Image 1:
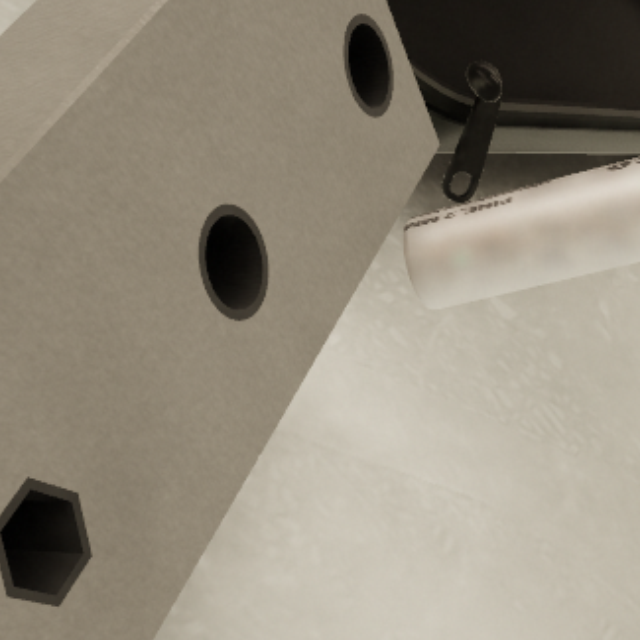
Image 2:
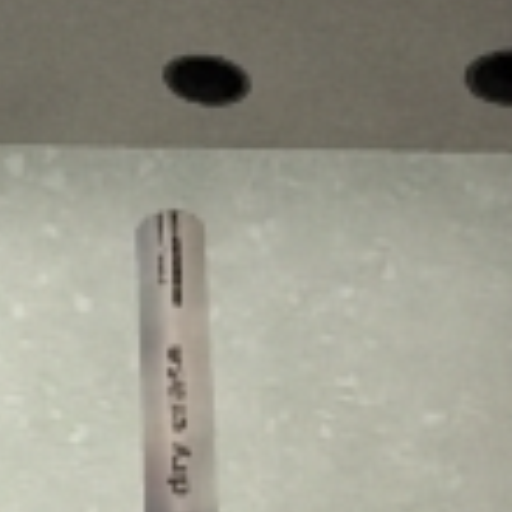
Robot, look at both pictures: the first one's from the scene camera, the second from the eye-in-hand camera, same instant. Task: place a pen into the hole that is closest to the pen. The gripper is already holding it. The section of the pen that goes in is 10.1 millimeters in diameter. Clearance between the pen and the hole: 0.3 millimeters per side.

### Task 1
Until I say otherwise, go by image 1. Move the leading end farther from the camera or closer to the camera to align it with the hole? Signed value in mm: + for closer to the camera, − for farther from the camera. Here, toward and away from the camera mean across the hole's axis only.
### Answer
0
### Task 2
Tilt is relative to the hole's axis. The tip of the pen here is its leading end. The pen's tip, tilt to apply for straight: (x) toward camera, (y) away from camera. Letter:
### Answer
y
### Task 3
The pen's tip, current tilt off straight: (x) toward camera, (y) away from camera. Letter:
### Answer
x
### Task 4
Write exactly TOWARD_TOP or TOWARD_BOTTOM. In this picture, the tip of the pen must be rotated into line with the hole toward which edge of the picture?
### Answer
TOWARD_TOP
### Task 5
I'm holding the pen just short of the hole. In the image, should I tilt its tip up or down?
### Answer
Up
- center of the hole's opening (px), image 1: [235, 262]
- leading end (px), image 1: [417, 265]
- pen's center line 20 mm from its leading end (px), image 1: [597, 220]
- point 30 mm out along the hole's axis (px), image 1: [464, 243]
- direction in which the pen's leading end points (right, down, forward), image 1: [-0.94, 0.16, 0.29]
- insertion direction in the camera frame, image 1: [-0.90, -0.04, 0.44]
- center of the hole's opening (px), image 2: [206, 80]
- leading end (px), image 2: [170, 226]
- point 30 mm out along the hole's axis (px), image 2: [164, 257]
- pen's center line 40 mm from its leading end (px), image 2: [180, 478]
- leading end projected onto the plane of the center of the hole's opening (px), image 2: [202, 87]
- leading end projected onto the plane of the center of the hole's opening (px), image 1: [238, 278]
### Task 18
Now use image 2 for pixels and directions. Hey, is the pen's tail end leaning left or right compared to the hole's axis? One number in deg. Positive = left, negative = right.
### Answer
-13
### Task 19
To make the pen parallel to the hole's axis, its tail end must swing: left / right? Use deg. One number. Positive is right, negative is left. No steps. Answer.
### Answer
-13
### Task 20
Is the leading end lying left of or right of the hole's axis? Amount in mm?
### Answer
0 mm
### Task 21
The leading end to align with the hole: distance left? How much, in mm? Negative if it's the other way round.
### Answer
0
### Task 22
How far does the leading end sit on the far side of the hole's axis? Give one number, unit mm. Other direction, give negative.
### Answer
2
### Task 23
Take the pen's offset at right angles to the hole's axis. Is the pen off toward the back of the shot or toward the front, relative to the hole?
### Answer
Toward the back
